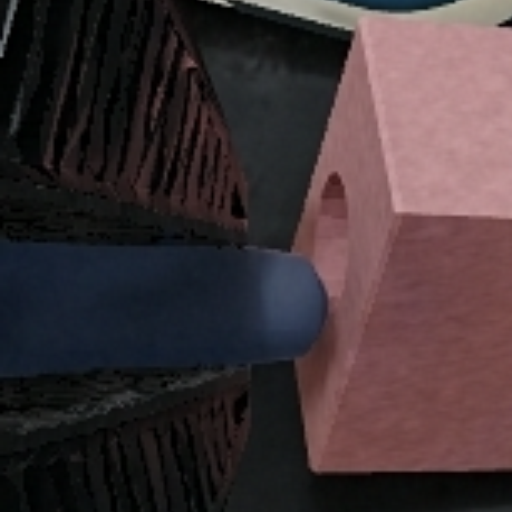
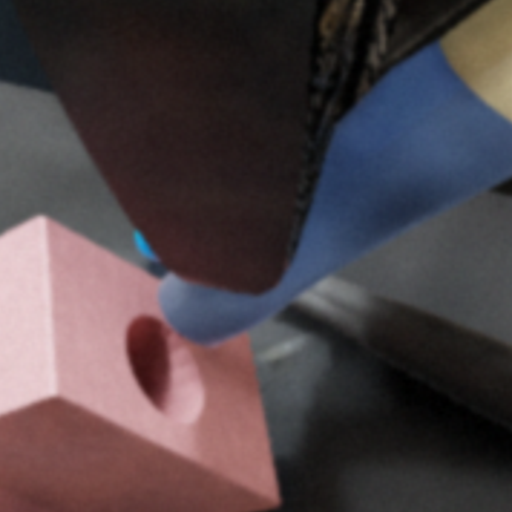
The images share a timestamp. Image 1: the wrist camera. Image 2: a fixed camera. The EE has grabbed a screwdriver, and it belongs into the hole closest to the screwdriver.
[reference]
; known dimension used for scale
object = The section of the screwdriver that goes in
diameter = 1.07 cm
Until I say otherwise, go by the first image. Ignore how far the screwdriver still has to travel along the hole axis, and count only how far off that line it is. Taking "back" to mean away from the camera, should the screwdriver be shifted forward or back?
back

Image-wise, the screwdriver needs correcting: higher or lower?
Higher

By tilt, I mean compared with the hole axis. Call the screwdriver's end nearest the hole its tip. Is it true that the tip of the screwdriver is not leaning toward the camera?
Yes
